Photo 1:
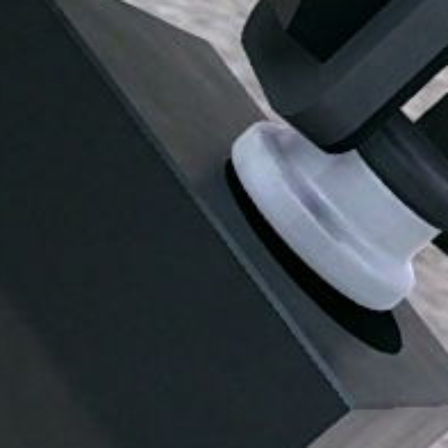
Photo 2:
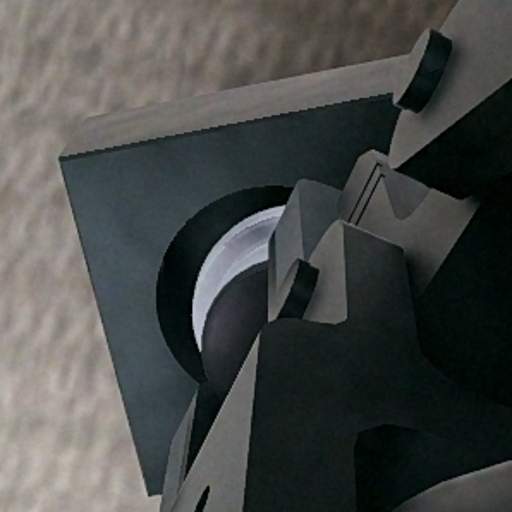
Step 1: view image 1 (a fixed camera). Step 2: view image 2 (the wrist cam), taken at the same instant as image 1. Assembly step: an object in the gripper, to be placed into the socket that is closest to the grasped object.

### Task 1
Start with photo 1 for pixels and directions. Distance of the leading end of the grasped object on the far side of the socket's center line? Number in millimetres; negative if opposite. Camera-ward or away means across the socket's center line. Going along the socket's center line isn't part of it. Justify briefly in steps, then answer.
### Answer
Photo 1: leading end at (309, 229), socket at (316, 255)
Photo 2: leading end at (301, 304), socket at (275, 300)
Let g be the gap along the axis, d the offset away from photo 1's camera, and s the offset downward in photo 1
s ≈ -2.4 mm
In photo 1 it looks 1.2 mm out along the axis: 0.97 g + 0.24 d = 1.2
In photo 2 it looks 0.2 mm out along the axis: 0.34 g + 0.78 d + 0.52 s = 0.2
Solving: g = 0.9 mm, d = 1.5 mm
Final answer: 1.5
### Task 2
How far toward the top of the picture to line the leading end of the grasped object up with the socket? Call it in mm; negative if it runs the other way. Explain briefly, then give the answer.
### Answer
Leading end at (309, 229), socket at (316, 255)
Gap along the axis ≈ 0.9 mm
Pushed straight in, it lands at (303, 235)
Its miss has a component of 23.9 px toward the top of the picture
Scale that way ≈ 9.95 px/mm
Offset = 23.9 / 9.95 = 2.4 mm
Final answer: -2.4
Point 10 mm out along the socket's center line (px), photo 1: (390, 192)
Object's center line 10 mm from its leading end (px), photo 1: (381, 164)
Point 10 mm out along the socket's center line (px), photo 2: (273, 334)
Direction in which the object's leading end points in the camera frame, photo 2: [-0.04, -0.31, 0.95]
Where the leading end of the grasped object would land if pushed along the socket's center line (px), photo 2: (301, 301)
